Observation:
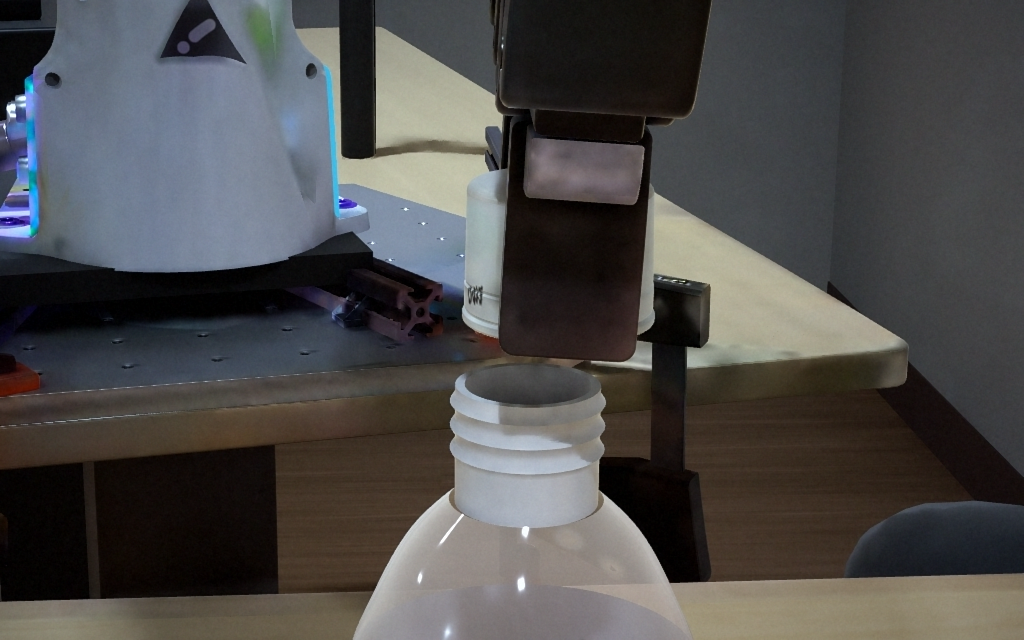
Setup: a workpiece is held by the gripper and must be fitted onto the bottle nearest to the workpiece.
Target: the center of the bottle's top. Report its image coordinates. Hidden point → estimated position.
(528, 384)
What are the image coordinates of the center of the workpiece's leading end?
(558, 319)
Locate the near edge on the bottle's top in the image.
(527, 408)
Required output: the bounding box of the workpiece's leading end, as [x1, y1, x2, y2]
[462, 294, 654, 346]
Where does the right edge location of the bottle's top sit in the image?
(601, 385)
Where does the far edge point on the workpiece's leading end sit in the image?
(558, 294)
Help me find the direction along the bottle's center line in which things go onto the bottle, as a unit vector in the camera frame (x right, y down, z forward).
[-0.01, 0.96, 0.28]
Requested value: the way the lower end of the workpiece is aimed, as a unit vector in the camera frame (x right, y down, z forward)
[-0.01, 0.96, 0.27]
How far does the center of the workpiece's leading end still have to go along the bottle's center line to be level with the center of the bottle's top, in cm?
1.29 cm
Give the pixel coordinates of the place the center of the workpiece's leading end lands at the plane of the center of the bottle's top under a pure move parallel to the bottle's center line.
(556, 392)
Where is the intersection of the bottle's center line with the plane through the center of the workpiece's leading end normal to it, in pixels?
(529, 312)
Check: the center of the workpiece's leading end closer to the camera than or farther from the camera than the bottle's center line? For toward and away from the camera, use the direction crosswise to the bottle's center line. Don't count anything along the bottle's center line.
closer
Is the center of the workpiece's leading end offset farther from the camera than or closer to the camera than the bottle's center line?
closer
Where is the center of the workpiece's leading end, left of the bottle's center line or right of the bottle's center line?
right
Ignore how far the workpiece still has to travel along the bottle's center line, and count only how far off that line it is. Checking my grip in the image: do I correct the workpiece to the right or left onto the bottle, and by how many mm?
Left, 4.9 mm
